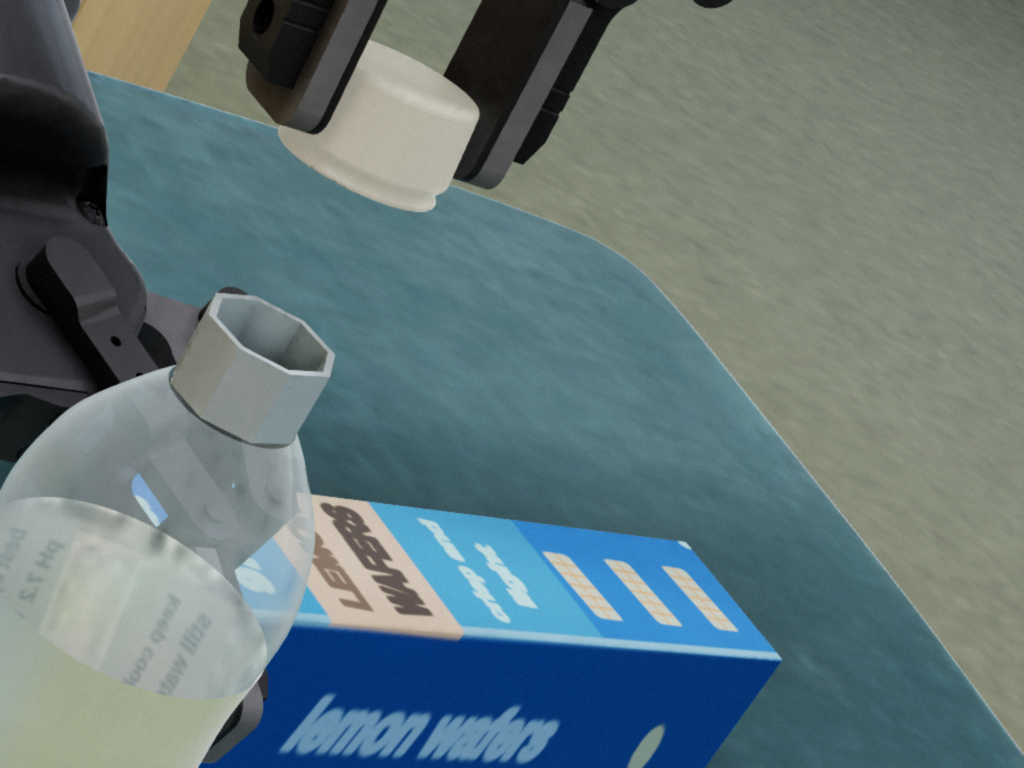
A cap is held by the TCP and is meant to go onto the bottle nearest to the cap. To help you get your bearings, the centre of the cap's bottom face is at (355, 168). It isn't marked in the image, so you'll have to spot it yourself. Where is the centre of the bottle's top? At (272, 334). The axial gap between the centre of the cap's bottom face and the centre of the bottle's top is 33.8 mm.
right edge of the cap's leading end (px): (433, 208)
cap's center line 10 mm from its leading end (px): (381, 118)
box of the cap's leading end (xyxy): [277, 125, 433, 212]
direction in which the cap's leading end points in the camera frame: [-0.45, 0.85, 0.29]
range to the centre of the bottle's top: 53.8 cm
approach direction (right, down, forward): [-0.48, 0.79, 0.38]
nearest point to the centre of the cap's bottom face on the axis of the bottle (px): (361, 177)
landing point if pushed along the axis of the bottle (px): (267, 325)
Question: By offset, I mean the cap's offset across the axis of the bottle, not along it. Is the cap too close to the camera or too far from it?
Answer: Too far
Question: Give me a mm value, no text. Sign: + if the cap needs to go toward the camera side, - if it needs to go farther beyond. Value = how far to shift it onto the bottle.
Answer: 2.1
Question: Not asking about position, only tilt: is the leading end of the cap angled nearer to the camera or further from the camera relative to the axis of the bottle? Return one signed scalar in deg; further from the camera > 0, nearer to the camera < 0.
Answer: -6
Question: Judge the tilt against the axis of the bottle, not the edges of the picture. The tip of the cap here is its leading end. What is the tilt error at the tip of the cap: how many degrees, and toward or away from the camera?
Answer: 6° toward the camera
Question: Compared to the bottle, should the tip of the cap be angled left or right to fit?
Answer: Left.
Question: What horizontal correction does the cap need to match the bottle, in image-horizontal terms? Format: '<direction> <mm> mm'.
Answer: right 1.6 mm
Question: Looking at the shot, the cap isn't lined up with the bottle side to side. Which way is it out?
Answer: Left
